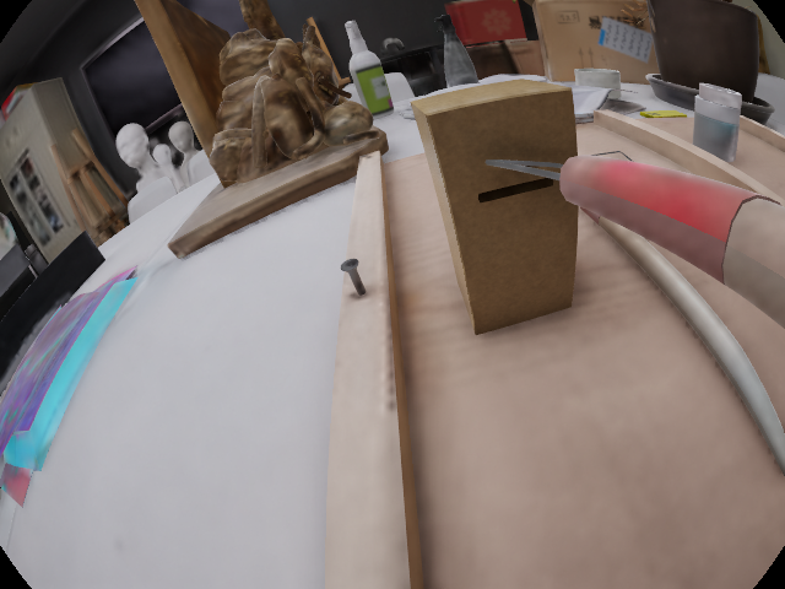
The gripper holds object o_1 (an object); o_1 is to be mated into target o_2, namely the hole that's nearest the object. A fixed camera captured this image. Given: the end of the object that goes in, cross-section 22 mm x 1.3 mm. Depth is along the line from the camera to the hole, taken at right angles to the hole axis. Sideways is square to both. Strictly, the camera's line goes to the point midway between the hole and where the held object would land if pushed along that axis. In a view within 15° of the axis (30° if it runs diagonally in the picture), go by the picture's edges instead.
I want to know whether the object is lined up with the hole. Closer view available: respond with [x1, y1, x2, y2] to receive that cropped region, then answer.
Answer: [370, 30, 680, 340]
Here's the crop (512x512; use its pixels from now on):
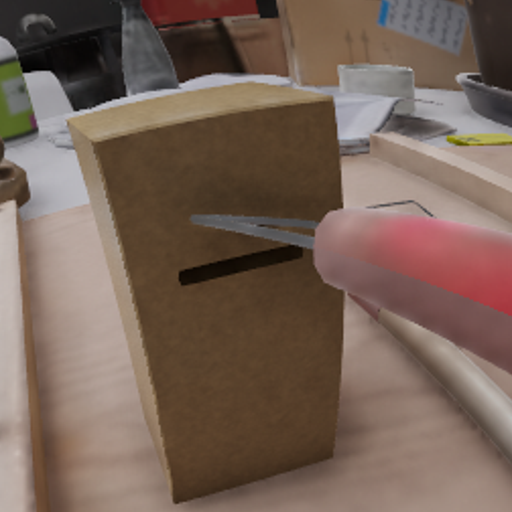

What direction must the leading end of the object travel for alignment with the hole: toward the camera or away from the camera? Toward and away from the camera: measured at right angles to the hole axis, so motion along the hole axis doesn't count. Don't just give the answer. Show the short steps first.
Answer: Leading end at (250, 220), hole at (243, 263)
Gap along the axis ≈ 2.6 mm
Pushed straight in, it lands at (244, 215)
Its miss has a component of 30.4 px toward the camera
Scale that way ≈ 5.2 px/mm
Offset = 30.4 / 5.2 = 5.8 mm
Final answer: away

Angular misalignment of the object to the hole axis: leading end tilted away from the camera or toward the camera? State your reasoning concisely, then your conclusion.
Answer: Leading end at (250, 220)
30 mm back along its center line: (348, 243)
If it were straight, that would be at (351, 302)
The difference has a component of 36.3 px toward the camera
At about 6.83 px/mm, that's 36.3 / 6.83 = 5.3 mm
Its tail end leans asin(5.3 / 30) = 10° that way, so its leading end points away from the camera
Final answer: away

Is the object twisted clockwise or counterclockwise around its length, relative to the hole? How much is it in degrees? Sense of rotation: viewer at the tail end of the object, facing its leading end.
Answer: 14° clockwise

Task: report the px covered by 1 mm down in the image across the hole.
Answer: 5.6

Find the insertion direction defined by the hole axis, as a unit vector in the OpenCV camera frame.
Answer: [-0.06, -0.64, 0.77]
